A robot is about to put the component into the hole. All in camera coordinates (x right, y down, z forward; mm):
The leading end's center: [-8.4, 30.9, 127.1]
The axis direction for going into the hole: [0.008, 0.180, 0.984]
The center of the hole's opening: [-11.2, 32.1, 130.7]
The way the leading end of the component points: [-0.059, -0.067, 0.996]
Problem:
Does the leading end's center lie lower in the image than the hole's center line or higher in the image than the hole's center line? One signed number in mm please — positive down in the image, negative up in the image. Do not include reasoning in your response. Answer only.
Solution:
-0.6

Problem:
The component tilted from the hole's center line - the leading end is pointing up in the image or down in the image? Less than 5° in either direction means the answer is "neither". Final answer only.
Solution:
Up

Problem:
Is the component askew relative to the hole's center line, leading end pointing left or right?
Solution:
Left

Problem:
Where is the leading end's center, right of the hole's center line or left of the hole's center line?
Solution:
Right
